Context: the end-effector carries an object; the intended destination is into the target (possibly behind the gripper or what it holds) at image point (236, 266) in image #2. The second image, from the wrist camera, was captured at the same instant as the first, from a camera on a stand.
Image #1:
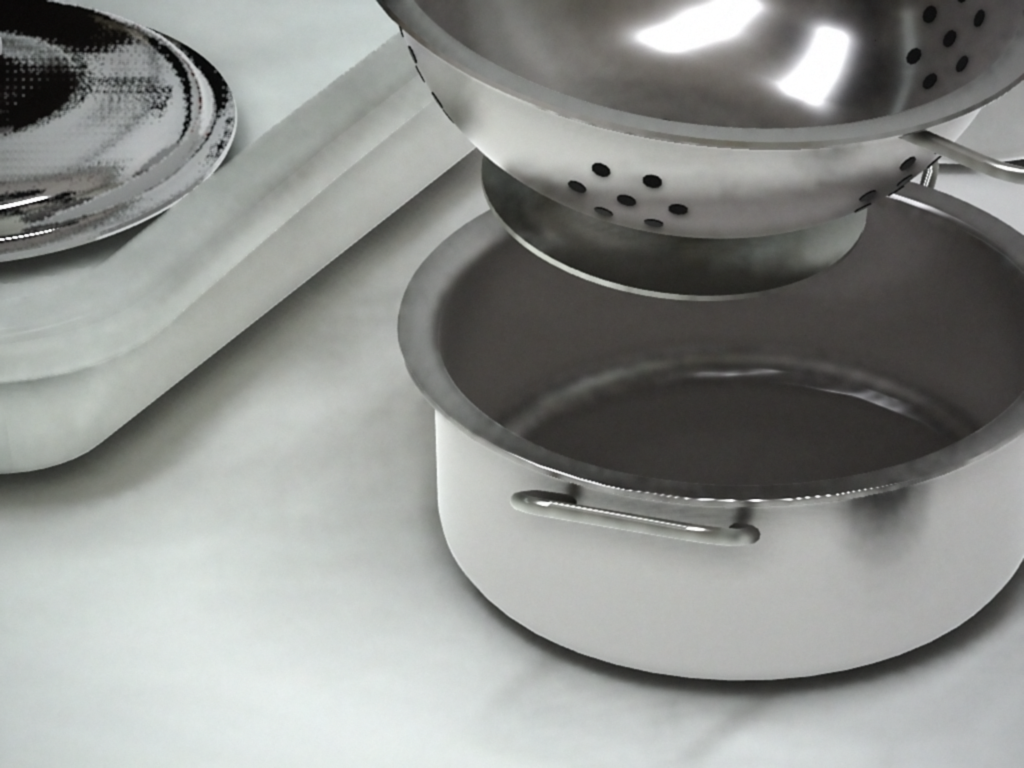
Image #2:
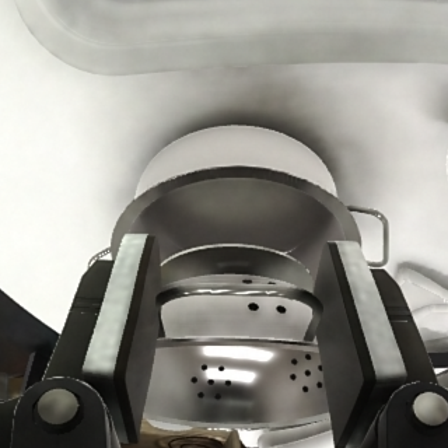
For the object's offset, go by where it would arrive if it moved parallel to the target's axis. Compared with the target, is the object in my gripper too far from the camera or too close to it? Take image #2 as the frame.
It's too close to the camera.
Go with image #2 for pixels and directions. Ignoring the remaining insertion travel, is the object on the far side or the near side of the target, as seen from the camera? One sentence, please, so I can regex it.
It is on the near side.
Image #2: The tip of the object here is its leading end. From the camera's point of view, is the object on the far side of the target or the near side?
The near side
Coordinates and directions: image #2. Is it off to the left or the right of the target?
left
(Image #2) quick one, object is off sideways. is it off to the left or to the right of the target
to the left
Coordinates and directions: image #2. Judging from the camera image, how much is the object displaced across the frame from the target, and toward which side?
1.2 mm toward the left
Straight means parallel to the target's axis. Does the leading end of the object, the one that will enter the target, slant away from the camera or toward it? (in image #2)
toward
